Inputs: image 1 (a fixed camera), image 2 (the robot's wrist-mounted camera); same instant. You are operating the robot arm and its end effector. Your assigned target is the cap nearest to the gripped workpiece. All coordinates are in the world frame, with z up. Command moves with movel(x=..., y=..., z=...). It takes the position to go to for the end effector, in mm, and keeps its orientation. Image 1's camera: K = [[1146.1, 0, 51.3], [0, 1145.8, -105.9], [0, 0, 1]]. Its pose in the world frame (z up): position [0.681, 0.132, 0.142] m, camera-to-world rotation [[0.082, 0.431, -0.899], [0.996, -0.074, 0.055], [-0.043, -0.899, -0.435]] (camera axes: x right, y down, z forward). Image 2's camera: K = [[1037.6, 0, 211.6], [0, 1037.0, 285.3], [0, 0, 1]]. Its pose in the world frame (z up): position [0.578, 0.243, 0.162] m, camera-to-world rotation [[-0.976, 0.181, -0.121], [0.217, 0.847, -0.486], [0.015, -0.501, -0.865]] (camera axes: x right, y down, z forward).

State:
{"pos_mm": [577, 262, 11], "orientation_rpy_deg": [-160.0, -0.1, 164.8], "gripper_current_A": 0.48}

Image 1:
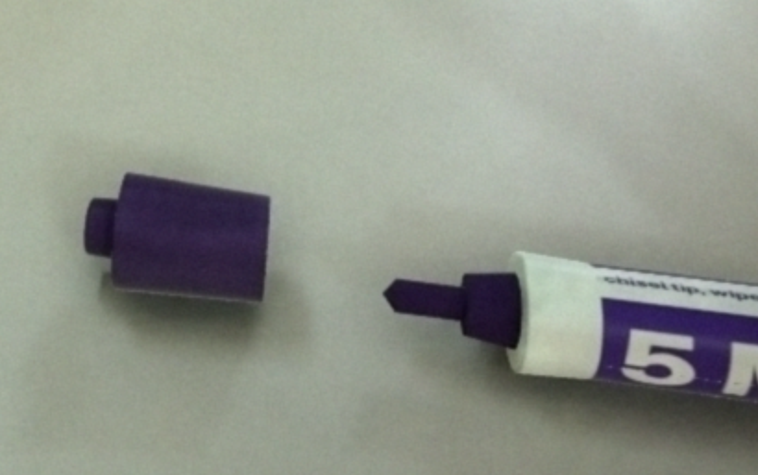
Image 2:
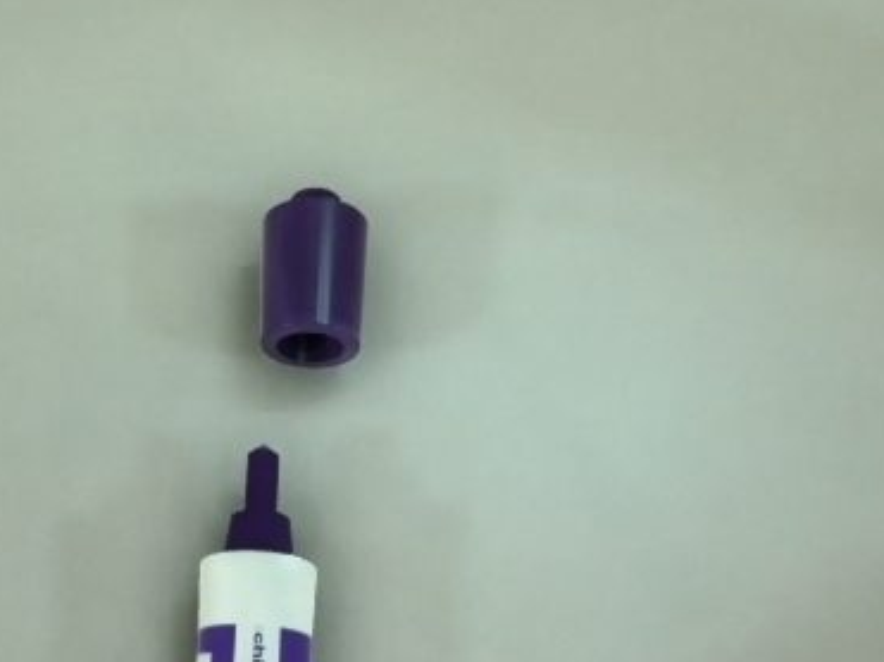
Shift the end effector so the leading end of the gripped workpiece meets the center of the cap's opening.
movel(x=566, y=247, z=11)
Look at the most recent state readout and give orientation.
[-160.0, -0.1, 164.8]
